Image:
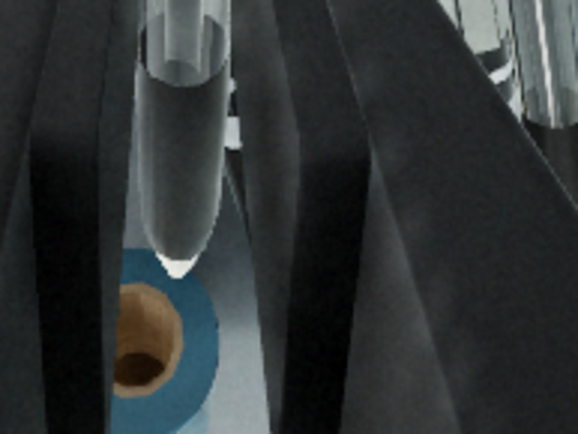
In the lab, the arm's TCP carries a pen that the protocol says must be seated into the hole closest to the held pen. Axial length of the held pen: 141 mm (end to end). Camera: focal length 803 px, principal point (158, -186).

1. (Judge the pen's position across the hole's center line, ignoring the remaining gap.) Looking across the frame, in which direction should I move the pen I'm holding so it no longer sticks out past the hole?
To the left.
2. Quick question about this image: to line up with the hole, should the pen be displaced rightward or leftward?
It should be displaced leftward.
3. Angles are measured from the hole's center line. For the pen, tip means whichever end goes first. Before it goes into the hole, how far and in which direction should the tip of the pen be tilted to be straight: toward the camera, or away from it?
2° away from the camera
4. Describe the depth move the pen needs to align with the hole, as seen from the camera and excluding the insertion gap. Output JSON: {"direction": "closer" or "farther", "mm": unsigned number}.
{"direction": "closer", "mm": 8}
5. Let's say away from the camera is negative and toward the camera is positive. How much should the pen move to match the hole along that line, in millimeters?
+8 mm
